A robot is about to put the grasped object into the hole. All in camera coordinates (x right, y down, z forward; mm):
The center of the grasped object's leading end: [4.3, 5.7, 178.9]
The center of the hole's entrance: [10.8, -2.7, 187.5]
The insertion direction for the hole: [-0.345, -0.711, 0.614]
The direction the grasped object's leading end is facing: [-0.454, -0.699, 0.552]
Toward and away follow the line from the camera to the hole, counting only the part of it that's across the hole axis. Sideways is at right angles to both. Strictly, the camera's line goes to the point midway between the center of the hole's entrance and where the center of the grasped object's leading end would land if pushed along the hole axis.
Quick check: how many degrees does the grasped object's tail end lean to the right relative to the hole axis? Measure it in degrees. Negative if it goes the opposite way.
5.8
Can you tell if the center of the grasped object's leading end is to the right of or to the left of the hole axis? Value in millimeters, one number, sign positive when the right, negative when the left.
-9.3
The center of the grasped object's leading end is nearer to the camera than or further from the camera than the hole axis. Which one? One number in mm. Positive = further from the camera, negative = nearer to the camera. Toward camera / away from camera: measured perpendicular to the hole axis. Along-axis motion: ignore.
-4.3
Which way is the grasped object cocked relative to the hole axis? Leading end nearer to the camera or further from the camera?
Nearer
